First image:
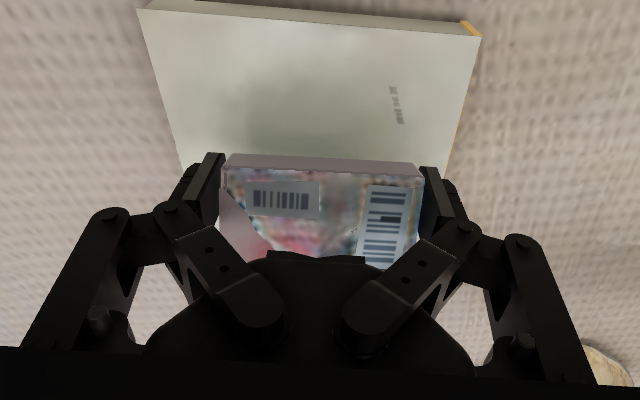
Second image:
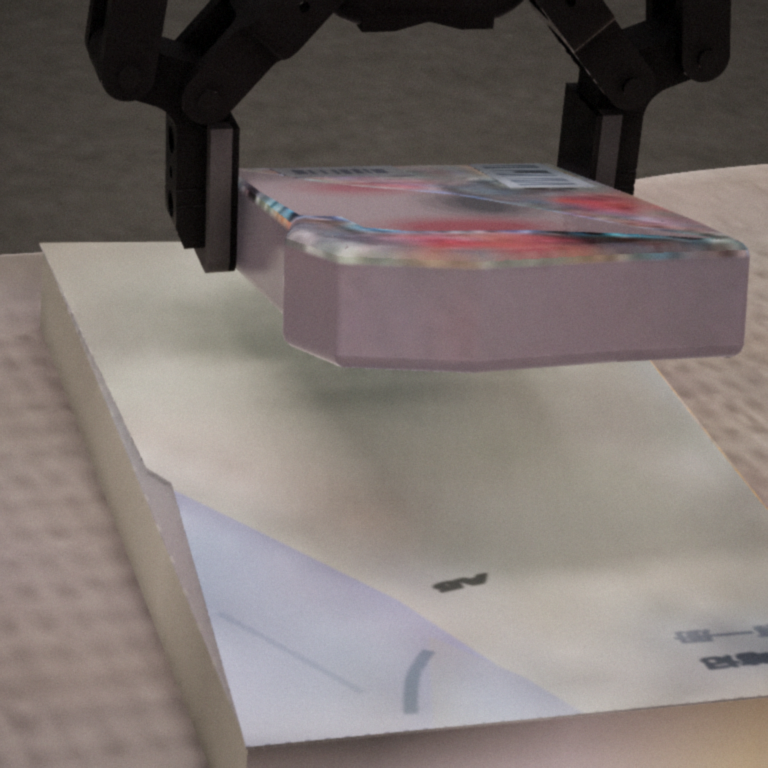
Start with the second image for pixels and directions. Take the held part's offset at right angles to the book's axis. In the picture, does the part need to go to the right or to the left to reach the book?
It needs to go to the left.
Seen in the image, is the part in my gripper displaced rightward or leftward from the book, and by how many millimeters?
Rightward, 3 mm
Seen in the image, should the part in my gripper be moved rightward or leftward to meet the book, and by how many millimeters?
Leftward, 3 mm
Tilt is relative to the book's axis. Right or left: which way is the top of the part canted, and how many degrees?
Left, 6.1 degrees
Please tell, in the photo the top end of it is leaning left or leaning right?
left
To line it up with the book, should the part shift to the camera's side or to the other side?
the other side
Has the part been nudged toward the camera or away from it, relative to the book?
Toward it
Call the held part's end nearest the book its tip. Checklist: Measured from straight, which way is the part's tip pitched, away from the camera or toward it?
The tip is pitched 15.6° toward the camera.
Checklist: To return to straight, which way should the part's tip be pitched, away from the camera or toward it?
The tip should be pitched 15.6° away from the camera.
